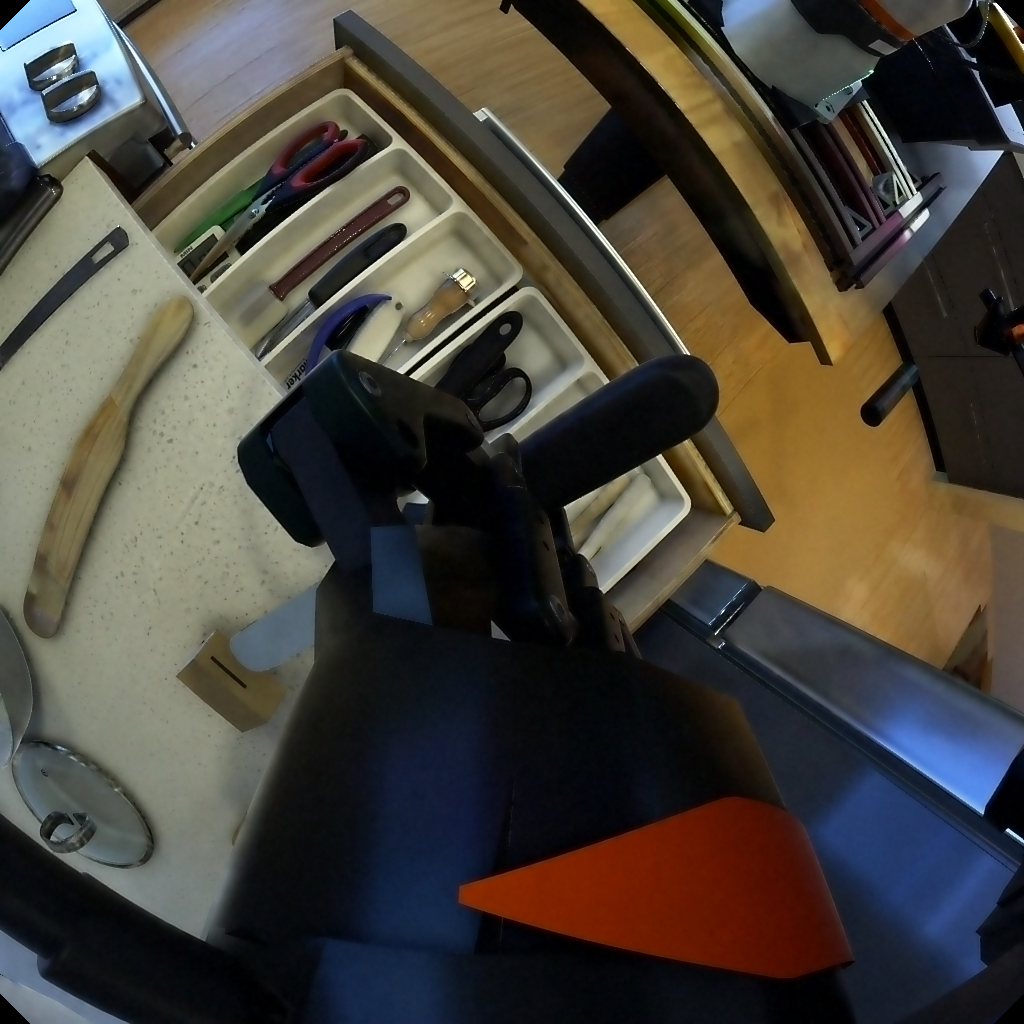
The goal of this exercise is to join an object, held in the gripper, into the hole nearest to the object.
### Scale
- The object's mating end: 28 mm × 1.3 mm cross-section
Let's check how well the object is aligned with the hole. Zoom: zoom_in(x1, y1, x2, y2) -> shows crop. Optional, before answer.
zoom_in(170, 590, 310, 730)
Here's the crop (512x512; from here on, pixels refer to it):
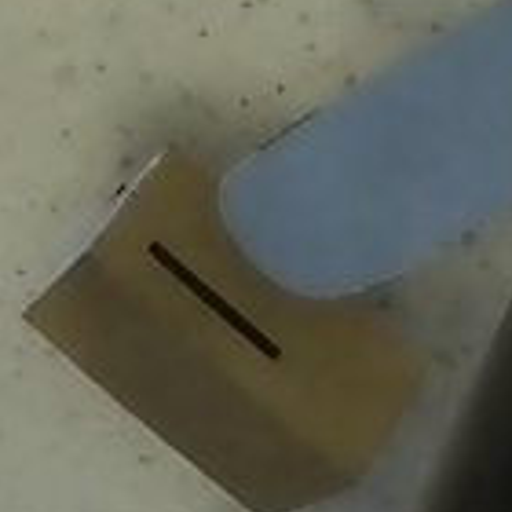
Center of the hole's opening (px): [215, 302]
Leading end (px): [250, 259]
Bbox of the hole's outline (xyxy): [149, 244, 280, 359]
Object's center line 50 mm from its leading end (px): [406, 158]
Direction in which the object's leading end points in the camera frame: [-0.81, 0.48, 0.34]
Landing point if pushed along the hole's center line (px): [217, 284]
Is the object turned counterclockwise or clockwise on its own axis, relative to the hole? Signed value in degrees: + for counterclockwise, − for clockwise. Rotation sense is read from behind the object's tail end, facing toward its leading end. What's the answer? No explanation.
-4
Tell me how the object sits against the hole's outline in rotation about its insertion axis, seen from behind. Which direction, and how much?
Clockwise, 4 degrees
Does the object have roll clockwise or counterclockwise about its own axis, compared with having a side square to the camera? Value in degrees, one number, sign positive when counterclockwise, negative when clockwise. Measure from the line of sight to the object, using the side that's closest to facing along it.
14
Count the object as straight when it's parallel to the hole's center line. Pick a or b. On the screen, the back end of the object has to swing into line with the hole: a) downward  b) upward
a
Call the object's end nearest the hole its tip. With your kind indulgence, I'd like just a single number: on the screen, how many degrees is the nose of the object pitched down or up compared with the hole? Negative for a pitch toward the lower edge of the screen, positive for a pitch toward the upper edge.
-5°
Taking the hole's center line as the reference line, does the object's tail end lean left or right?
Right
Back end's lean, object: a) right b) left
a
